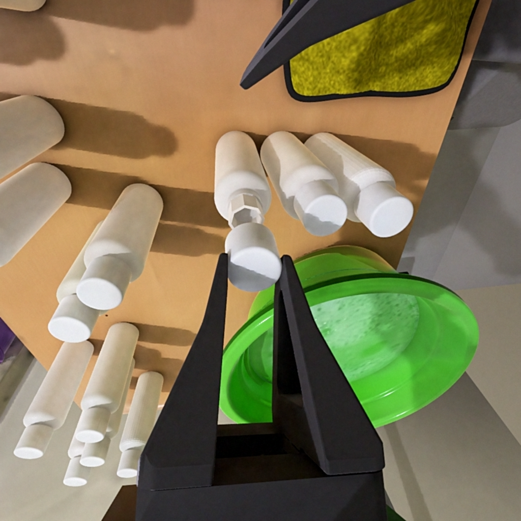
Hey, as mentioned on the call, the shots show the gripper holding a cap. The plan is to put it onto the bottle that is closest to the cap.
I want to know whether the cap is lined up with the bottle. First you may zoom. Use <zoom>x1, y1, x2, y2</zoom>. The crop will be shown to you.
<zoom>200, 190, 300, 290</zoom>
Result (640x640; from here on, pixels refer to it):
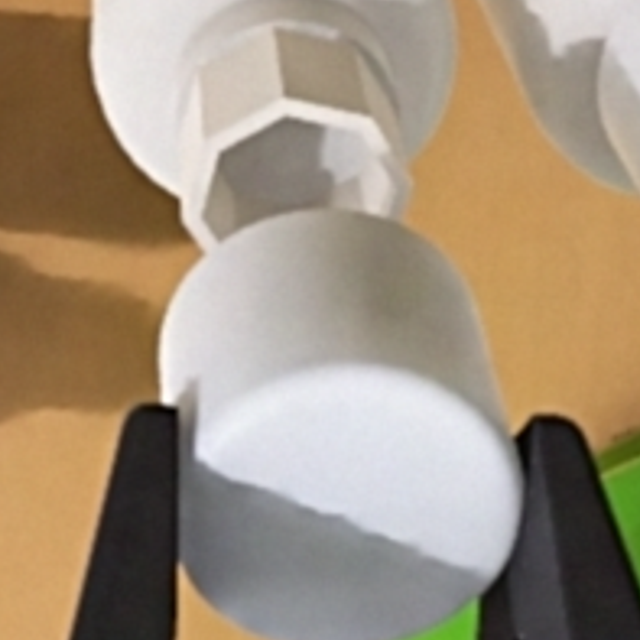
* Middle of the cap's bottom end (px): [321, 348]
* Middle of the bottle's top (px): [299, 204]
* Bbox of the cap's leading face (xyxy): [160, 205, 479, 477]
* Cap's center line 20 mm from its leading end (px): [346, 500]
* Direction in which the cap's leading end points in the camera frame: [-0.12, -0.58, 0.81]

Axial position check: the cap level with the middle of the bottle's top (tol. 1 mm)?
No
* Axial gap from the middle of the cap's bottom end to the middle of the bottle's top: 19.8 mm
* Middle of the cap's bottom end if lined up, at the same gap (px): [319, 330]
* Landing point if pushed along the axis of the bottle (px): [302, 221]

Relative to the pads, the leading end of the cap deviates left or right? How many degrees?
0 degrees

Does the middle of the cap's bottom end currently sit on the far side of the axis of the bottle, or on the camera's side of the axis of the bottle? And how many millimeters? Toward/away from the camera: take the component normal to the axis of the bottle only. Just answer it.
Far side, 1.7 mm

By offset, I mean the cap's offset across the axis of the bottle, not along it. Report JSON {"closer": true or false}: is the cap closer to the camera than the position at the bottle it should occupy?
{"closer": false}

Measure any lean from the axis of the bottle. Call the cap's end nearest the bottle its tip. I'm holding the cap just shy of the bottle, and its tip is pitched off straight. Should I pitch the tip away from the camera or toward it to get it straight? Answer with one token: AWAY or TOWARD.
TOWARD

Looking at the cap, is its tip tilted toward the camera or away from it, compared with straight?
away
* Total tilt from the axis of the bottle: 2 degrees
